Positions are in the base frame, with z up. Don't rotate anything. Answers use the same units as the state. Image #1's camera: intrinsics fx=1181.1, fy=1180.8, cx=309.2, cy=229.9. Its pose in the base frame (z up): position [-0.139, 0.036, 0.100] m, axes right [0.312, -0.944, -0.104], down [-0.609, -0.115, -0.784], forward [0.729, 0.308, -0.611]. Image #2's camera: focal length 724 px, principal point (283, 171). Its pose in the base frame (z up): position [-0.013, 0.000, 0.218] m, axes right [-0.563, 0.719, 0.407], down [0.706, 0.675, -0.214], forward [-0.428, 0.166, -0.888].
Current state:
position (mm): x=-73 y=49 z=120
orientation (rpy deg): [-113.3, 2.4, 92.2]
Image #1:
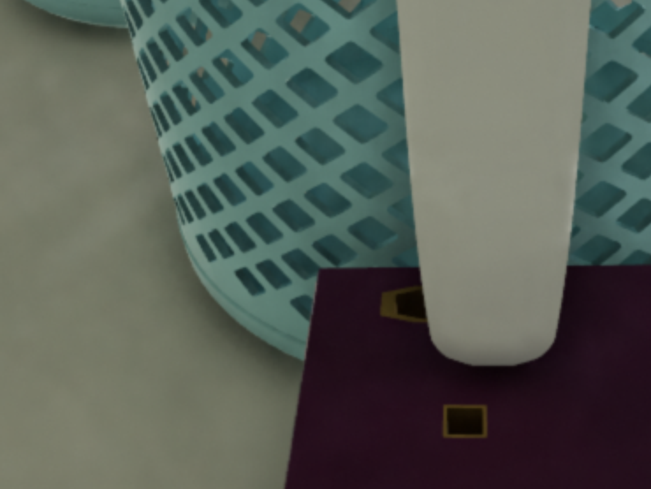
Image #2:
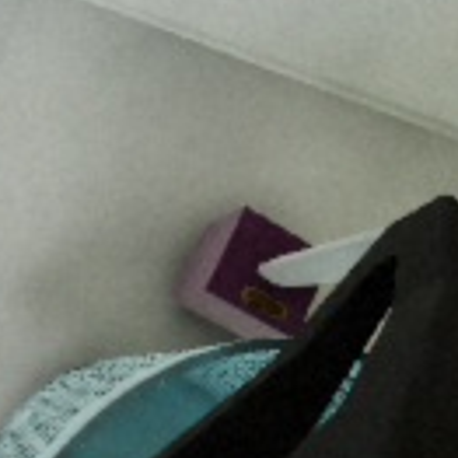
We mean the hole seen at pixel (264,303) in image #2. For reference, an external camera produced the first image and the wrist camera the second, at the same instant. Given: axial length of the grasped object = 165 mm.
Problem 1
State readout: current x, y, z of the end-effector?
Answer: x=-73 y=49 z=120

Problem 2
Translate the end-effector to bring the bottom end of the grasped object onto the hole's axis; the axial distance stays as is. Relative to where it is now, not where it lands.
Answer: x=6 y=4 z=0
